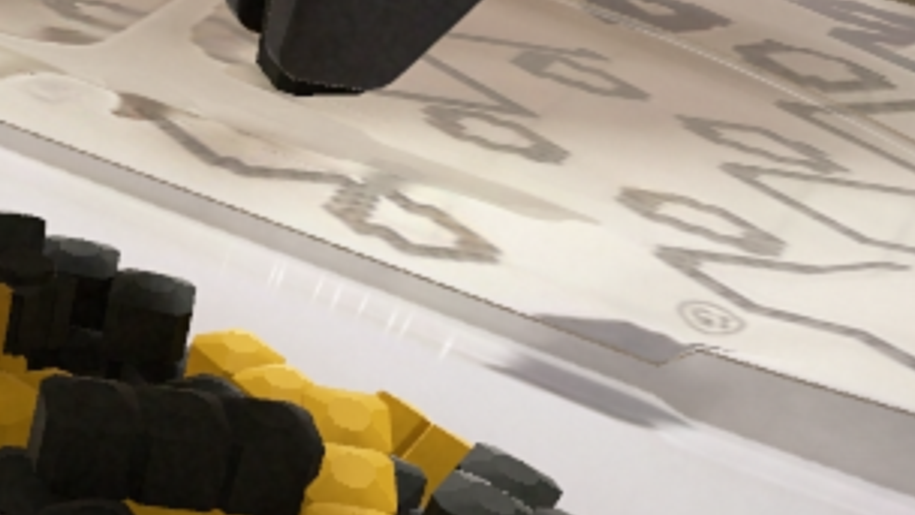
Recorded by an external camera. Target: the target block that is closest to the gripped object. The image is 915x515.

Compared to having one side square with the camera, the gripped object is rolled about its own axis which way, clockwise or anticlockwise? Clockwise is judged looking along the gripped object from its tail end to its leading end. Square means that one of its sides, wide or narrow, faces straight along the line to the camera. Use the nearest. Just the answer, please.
anticlockwise
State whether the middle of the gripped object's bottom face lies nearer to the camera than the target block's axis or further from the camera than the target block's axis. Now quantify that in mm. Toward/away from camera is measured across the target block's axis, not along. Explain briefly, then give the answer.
Leading end at (311, 75), target block at (282, 376)
Gap along the axis ≈ 28.4 mm
Pushed straight on, it lands at (250, 354)
Its miss has a component of 14.4 px further from the camera
Scale that way ≈ 5.0 px/mm
Offset = 14.4 / 5.0 = 2.9 mm
Final answer: 2.9 mm further
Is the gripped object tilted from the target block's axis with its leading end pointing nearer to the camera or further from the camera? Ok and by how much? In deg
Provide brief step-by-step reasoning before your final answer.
If it were straight, the gripped object would be seen about 71° from end-on
It's seen about 67° from end-on
Its tail end leans 71 - 67 = 4° nearer to the camera, so its leading end points further from the camera
Final answer: 4 deg further
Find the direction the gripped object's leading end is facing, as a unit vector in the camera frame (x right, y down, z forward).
[-0.08, 0.88, 0.46]
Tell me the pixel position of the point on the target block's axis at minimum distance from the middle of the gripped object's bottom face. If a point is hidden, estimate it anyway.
(347, 94)
